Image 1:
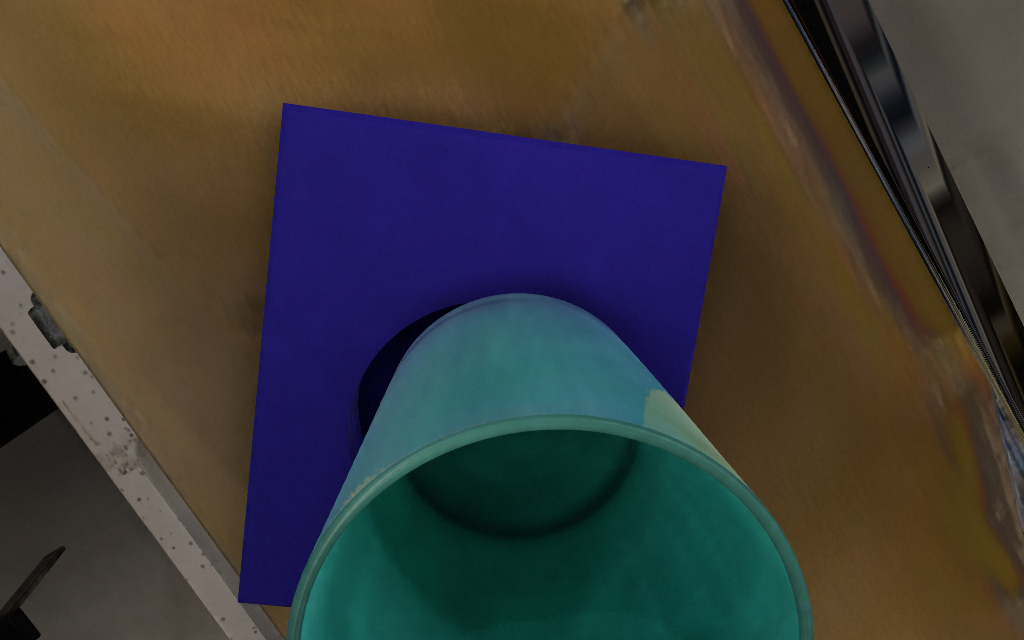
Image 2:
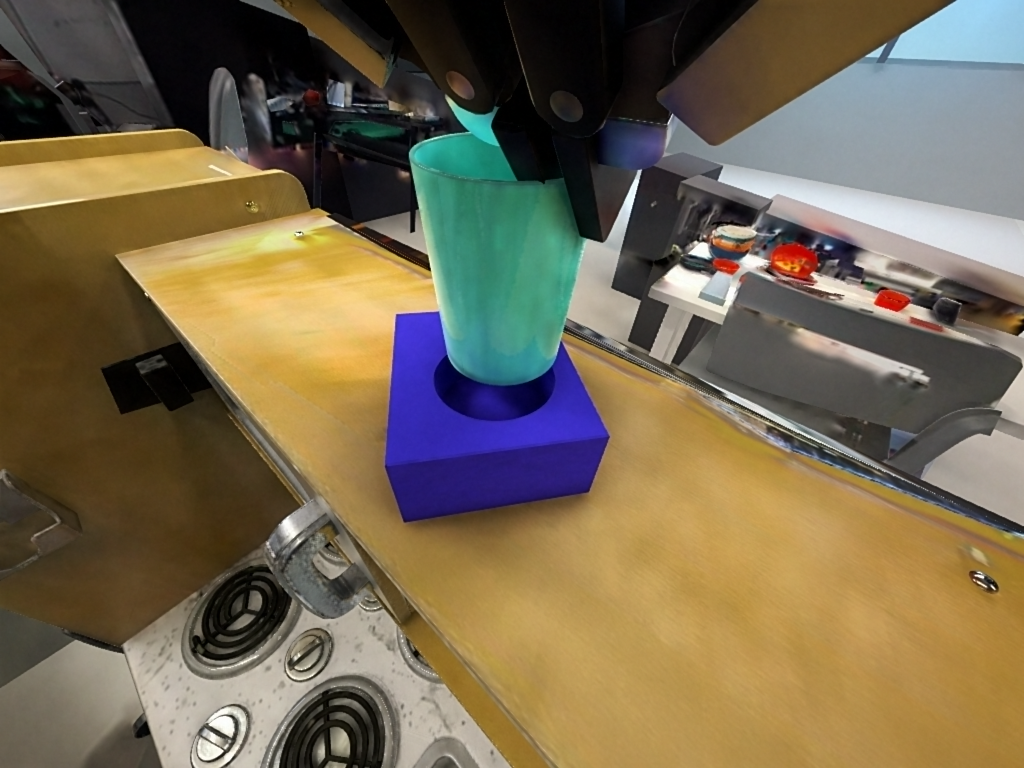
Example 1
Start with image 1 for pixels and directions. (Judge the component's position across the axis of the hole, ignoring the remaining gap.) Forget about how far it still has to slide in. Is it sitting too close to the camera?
Yes
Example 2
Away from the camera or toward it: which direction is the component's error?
Toward the camera.
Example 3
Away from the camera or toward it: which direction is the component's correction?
Away from the camera.
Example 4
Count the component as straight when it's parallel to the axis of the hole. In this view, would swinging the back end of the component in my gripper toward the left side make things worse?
Yes
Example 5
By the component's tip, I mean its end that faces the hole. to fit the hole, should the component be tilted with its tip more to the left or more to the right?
left
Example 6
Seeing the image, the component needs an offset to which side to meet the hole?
The left
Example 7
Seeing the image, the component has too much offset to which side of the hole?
The right
